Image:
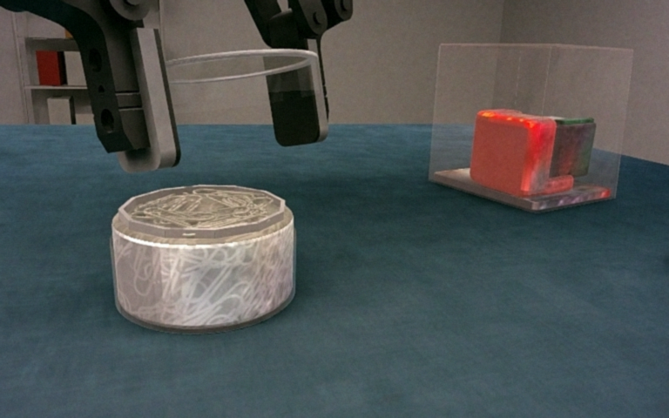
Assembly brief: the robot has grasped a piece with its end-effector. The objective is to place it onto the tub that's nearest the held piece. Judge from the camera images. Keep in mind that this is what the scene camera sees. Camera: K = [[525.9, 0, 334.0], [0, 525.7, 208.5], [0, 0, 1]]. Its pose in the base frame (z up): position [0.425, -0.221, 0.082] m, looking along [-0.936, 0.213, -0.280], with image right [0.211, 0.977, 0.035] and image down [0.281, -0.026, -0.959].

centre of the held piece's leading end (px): x=231, y=103
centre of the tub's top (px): x=205, y=204
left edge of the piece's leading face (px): x=135, y=114
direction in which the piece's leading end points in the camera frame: [0.13, 0.98, 0.16]
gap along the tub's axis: 33.1 mm
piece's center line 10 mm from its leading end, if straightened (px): x=230, y=72
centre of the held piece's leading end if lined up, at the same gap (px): x=202, y=104
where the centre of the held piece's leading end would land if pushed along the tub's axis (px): x=233, y=199
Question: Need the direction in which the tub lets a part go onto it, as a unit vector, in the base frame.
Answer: [0.00, 0.00, -1.00]
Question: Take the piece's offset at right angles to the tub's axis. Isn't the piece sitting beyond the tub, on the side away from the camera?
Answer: Yes
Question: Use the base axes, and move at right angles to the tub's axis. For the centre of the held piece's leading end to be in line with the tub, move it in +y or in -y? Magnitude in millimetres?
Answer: 9.3 mm -y
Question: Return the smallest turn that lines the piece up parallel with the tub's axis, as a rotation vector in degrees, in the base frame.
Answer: [-8, 9, 0]
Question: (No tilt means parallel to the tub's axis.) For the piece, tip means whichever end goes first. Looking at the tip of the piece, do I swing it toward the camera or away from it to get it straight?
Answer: Away
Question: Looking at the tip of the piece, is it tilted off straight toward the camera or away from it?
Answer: Toward
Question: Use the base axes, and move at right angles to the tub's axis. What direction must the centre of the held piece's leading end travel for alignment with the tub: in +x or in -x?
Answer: +x
